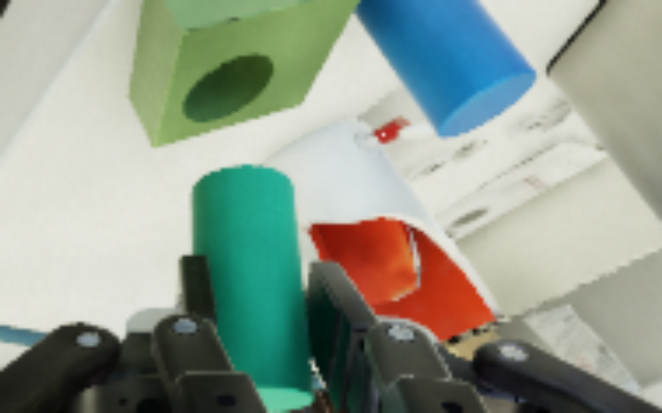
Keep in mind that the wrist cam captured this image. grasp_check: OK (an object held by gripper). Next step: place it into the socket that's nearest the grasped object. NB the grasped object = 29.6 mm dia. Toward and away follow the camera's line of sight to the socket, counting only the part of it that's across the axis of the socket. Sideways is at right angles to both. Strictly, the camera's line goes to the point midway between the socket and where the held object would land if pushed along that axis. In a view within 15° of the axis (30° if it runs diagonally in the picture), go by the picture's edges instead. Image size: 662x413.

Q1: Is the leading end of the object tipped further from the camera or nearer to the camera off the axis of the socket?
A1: further
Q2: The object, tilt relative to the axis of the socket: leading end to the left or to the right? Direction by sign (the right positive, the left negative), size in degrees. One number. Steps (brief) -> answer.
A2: Leading end at (241, 191)
50 mm back along its center line: (251, 360)
If it were straight, that would be at (325, 348)
The difference has a component of 67.8 px to the left
At about 3.87 px/mm, that's 67.8 / 3.87 = 17.5 mm
Its tail end leans asin(17.5 / 50) = 20° that way, so its leading end points to the right
Answer: 20
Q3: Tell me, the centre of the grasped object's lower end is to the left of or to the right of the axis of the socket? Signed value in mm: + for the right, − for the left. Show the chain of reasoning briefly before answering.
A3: Leading end at (241, 191), socket at (228, 90)
Gap along the axis ≈ 32.0 mm
Pushed straight in, it lands at (195, 105)
Its miss has a component of 36.1 px to the left
Scale that way ≈ 3.33 px/mm
Offset = 36.1 / 3.33 = 10.8 mm
Answer: -10.8
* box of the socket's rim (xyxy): [182, 54, 273, 122]
